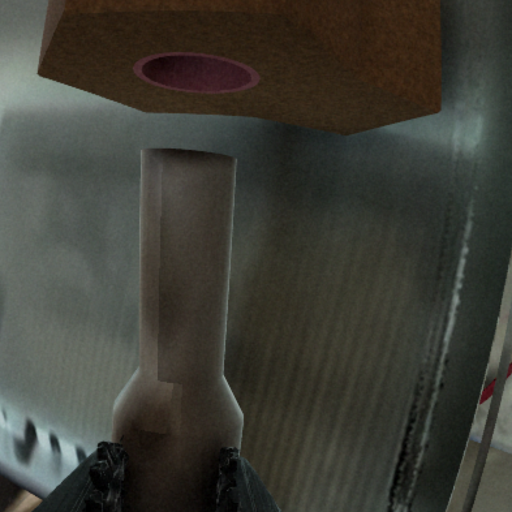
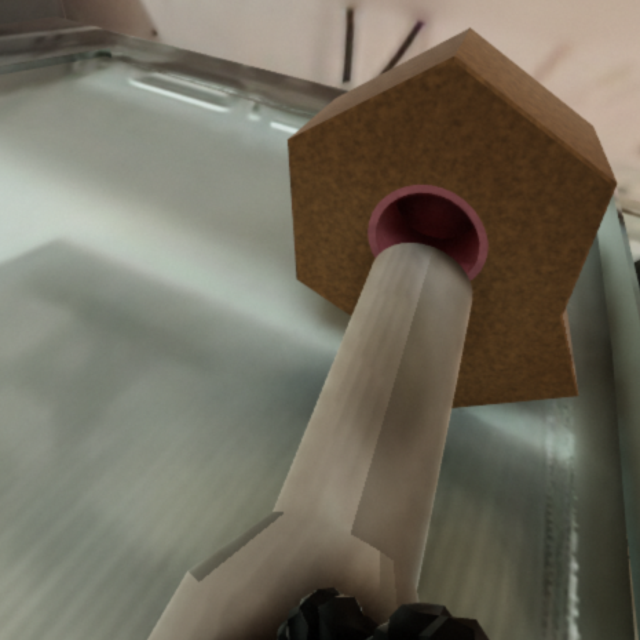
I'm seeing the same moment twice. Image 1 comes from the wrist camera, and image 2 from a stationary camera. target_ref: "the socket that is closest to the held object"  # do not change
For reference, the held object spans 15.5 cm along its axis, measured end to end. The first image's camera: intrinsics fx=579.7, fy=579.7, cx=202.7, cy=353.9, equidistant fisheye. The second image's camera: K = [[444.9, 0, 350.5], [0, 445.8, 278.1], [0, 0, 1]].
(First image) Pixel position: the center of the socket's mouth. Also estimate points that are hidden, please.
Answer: x=196, y=74
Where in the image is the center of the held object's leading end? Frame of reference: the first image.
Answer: x=189, y=152
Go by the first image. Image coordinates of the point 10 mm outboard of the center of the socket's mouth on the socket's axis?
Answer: x=191, y=125
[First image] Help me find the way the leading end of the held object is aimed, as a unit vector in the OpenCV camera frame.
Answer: [0.09, -0.97, -0.22]
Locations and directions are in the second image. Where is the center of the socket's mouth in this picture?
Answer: x=427, y=241
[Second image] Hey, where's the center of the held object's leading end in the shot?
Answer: x=420, y=285
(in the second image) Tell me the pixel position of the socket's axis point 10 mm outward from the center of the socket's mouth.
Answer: x=417, y=272
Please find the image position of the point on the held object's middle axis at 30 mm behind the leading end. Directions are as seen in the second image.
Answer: x=357, y=459
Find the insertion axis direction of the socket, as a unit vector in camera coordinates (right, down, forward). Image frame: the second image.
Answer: [0.29, -0.58, 0.77]
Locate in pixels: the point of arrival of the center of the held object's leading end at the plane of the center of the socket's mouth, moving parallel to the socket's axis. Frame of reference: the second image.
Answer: x=434, y=235
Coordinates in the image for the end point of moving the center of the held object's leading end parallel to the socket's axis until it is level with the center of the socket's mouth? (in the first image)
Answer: x=196, y=70
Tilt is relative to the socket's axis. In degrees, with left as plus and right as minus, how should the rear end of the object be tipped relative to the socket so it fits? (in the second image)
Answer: -3°
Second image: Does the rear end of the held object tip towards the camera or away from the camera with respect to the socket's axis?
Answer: Away
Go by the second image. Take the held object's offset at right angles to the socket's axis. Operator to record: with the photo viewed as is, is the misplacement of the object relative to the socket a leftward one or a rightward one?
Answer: Rightward
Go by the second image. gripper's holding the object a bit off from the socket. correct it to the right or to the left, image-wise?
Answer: to the left
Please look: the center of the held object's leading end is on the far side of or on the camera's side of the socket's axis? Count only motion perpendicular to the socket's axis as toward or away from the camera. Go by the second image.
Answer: Camera's side
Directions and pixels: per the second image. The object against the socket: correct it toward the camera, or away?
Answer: away
